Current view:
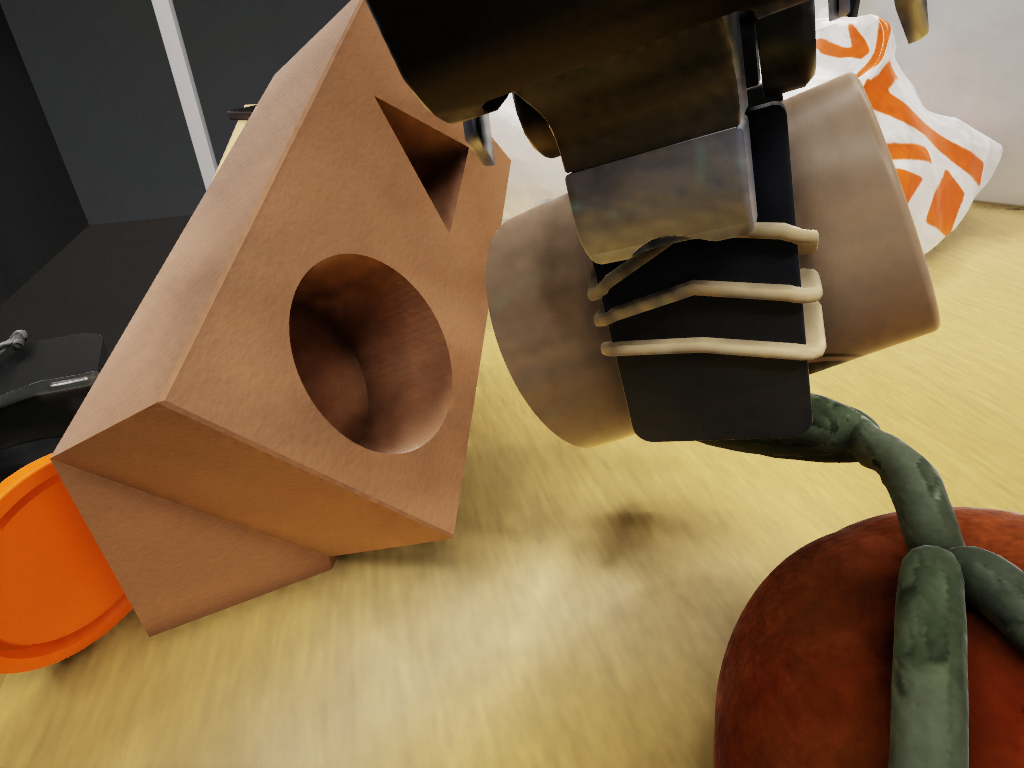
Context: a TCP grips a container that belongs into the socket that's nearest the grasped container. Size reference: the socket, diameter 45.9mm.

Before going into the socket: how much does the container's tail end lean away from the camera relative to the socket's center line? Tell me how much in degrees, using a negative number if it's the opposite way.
-1

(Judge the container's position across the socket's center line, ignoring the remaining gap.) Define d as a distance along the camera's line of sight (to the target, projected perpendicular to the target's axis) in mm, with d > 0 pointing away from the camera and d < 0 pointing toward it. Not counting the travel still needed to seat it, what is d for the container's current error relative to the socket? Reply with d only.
3.0

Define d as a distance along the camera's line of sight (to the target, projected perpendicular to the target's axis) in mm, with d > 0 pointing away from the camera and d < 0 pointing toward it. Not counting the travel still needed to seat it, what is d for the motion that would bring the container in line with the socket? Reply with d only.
-3.0

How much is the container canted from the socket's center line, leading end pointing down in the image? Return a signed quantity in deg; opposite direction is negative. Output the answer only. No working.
+1

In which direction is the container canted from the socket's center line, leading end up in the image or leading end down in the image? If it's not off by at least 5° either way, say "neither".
neither
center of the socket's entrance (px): (382,351)
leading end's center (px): (563,330)
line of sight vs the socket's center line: 46°
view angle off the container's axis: 63°
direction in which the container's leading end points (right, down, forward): [-0.78, 0.27, 0.56]
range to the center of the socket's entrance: 12.9 cm
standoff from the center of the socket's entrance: 4.21 cm
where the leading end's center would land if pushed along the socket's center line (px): (407,387)
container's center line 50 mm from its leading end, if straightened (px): (867,220)
